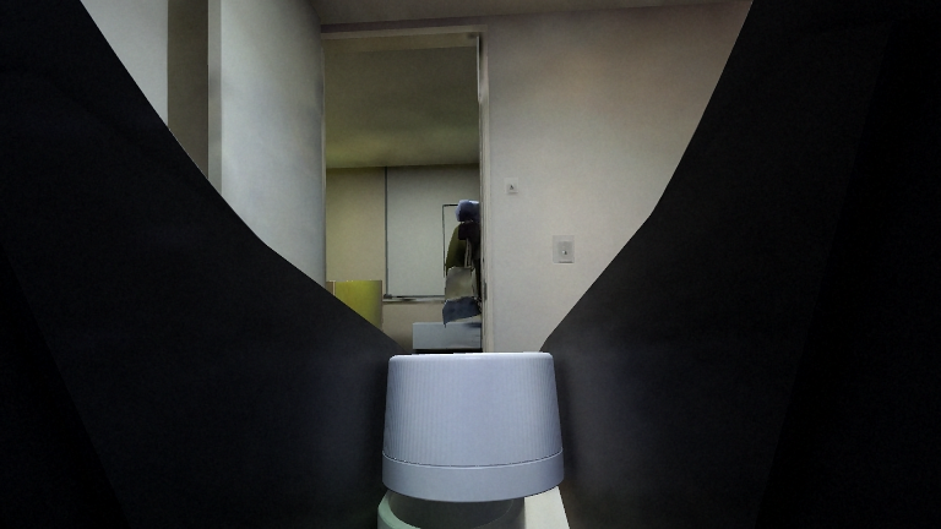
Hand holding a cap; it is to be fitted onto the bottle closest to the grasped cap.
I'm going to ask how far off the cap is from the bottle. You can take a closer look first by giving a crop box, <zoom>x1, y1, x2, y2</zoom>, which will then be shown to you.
<zoom>280, 199, 610, 529</zoom>
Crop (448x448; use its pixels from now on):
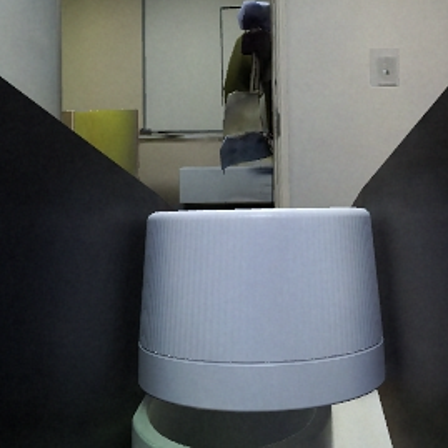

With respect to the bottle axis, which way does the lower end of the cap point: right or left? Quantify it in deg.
0 deg

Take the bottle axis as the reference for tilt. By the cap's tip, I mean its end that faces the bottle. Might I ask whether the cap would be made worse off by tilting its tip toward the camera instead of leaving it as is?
Yes
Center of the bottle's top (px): (232,401)
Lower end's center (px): (261,374)
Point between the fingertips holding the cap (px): (259,236)
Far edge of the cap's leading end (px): (258,348)
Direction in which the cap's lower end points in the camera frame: [0.02, 0.98, -0.21]
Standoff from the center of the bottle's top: 3.3 mm
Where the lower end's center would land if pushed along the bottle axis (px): (262,401)
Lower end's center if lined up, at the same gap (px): (231,375)
